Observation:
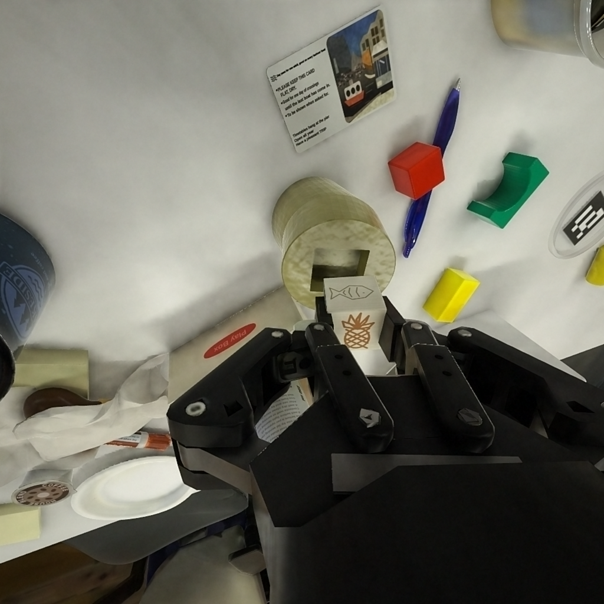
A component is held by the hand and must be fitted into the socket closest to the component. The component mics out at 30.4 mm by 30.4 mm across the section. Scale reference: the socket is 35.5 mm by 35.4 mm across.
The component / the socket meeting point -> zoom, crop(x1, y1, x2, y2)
crop(270, 220, 400, 350)
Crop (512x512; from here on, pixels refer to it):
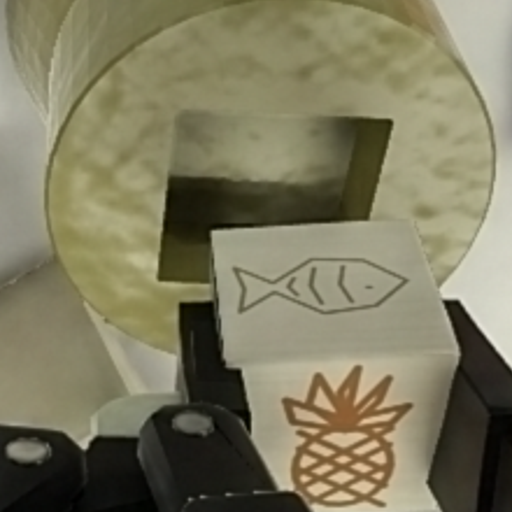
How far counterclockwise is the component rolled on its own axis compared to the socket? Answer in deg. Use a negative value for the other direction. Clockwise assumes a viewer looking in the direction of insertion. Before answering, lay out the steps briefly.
Across its leading end, its midline runs from [210, 308] to [405, 297]
Matched to the socket, that would run from [211, 298] to [403, 307]
So it's rolled about 8° counterclockwise
Answer: +8
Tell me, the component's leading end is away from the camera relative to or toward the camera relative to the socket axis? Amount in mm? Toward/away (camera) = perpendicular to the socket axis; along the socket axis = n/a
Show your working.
Leading end at [307, 302], socket at [269, 204]
Gap along the axis ≈ 22.7 mm
Pushed straight in, it lands at [288, 216]
Its miss has a component of 16.0 px away from the camera
Scale that way ≈ 4.72 px/mm
Offset = 16.0 / 4.72 = 3.4 mm
Answer: Away, 3.4 mm
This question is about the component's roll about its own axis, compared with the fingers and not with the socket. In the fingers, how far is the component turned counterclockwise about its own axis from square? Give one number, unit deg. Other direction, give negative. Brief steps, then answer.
Across its leading end, its midline runs from [210, 308] to [405, 297]
Square in the fingers, that would run from [210, 301] to [404, 304]
So it's rolled about 5° counterclockwise
Answer: +5
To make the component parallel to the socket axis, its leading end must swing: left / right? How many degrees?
0°
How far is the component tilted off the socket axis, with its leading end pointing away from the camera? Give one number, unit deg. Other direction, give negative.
+3
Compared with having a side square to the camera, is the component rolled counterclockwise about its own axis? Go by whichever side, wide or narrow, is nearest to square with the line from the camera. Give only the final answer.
No
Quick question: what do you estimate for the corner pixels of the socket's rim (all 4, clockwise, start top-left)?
[174, 108], [394, 118], [351, 288], [156, 282]
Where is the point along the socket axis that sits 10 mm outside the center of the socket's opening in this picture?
[276, 240]
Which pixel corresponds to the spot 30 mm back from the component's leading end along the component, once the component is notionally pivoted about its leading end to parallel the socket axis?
[339, 445]
